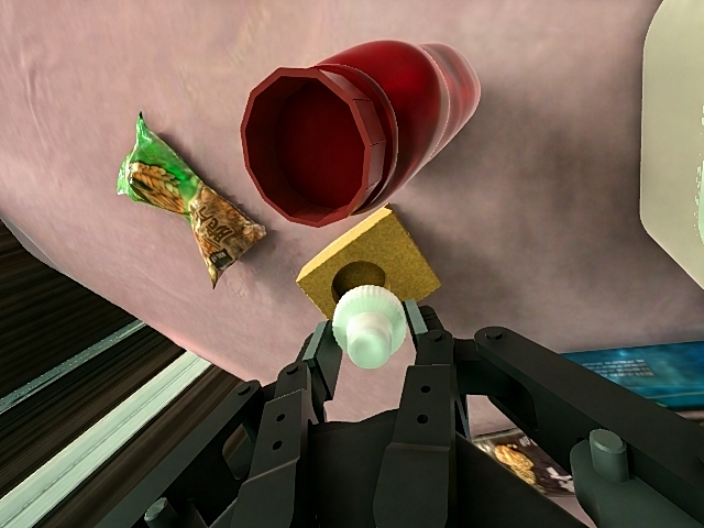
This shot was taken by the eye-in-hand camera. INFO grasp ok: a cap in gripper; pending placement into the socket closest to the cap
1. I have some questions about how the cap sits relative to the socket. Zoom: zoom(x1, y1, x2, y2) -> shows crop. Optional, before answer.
zoom(290, 230, 440, 380)
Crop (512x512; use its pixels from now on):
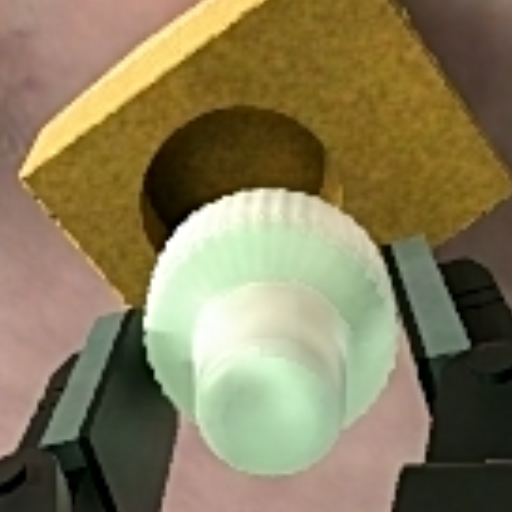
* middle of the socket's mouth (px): (241, 203)
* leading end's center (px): (270, 299)
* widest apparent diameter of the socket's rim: 201 px
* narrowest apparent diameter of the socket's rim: 188 px
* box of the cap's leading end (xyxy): [152, 186, 391, 404]
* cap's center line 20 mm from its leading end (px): (269, 362)
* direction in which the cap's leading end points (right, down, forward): [0.07, -0.26, 0.96]
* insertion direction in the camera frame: [-0.04, -0.26, 0.96]
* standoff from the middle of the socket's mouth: 36.9 mm
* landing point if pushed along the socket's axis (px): (251, 216)

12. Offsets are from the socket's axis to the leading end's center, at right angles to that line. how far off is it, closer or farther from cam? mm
farther, 3.2 mm

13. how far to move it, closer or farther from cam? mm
closer, 3.2 mm

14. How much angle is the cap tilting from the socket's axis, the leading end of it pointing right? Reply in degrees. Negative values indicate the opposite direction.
6

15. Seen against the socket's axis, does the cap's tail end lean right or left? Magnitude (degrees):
6 degrees left
